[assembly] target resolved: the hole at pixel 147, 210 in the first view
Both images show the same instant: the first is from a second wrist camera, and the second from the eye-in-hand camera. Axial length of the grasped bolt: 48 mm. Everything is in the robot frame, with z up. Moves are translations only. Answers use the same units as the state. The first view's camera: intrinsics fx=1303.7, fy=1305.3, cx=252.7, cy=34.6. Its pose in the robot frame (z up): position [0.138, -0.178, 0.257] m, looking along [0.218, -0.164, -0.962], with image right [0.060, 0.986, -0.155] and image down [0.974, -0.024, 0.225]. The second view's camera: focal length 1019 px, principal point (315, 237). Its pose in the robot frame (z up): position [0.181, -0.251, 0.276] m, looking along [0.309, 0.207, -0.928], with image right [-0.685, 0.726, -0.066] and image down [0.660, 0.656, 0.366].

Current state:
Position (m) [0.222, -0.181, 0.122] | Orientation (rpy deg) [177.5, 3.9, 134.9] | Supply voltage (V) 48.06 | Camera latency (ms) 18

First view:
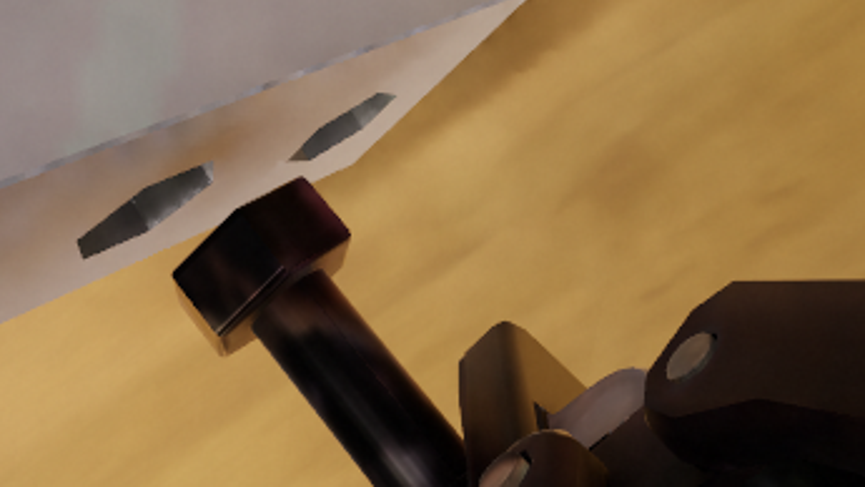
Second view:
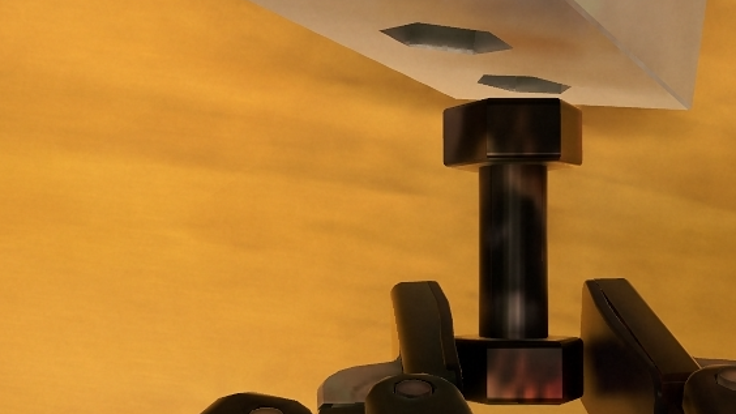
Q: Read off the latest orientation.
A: [177.5, 3.9, 134.9]
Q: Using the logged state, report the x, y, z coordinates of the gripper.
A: [0.222, -0.181, 0.122]
